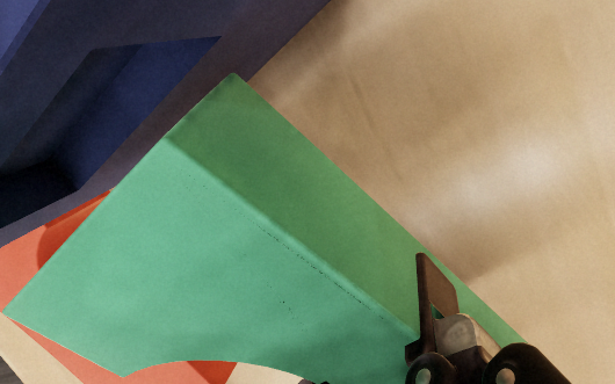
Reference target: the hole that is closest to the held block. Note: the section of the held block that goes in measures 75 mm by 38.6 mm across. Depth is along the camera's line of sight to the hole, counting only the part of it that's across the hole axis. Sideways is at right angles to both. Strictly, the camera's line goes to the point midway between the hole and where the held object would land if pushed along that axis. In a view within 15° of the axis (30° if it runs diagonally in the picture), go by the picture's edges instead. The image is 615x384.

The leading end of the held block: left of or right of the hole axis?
Left
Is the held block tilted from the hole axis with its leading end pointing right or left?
Left
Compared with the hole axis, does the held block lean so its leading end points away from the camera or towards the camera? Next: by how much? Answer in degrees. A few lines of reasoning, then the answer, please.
If it were straight, the held block would be seen about 81° from end-on
It's seen about 89° from end-on
Its rear end leans 89 - 81 = 8° away from the camera, so its leading end points towards the camera
Answer: 8° towards
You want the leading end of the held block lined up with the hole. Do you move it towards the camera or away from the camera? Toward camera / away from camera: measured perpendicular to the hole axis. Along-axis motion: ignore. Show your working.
Leading end at [117, 186], hole at [82, 143]
Gap along the axis ≈ 13.0 mm
Pushed straight in, it lands at [79, 148]
Its miss has a component of 2.1 px away from the camera
Scale that way ≈ 1.18 px/mm
Offset = 2.1 / 1.18 = 1.8 mm
Answer: Towards
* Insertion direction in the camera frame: [-0.64, -0.76, -0.16]
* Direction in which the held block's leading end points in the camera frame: [-0.67, -0.65, -0.35]
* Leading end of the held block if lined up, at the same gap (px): [121, 182]
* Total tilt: 13°
